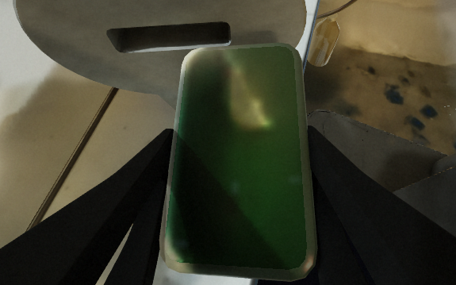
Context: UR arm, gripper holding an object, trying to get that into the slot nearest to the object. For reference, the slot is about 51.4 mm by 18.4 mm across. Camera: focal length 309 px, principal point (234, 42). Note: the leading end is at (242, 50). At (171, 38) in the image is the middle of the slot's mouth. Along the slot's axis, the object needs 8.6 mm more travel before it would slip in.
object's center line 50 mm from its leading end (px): (238, 181)
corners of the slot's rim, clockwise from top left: (103, 29), (229, 21), (231, 46), (118, 53)
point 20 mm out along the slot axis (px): (168, 79)
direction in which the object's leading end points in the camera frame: [0.03, -0.87, 0.49]
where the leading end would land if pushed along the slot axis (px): (240, 34)
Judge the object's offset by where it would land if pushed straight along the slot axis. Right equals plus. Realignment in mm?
-29.9 mm
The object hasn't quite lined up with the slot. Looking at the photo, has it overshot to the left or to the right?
It has overshot to the right.
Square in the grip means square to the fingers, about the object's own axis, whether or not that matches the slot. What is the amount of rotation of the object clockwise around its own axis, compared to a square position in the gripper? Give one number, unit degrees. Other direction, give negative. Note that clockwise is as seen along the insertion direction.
-10
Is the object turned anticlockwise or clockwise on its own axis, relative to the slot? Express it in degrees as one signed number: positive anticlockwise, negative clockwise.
10
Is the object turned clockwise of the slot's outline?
No.
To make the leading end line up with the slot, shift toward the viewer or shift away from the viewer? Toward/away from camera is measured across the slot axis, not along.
away
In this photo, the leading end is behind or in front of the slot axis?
in front
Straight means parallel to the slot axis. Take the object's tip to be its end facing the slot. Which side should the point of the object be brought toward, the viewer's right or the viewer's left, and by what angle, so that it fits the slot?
The viewer's left, 5°
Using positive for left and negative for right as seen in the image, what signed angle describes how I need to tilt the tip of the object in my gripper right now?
5°
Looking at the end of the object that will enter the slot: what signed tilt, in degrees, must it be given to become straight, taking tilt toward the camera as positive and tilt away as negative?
-5°
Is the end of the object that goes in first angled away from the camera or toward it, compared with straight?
toward
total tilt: 7°
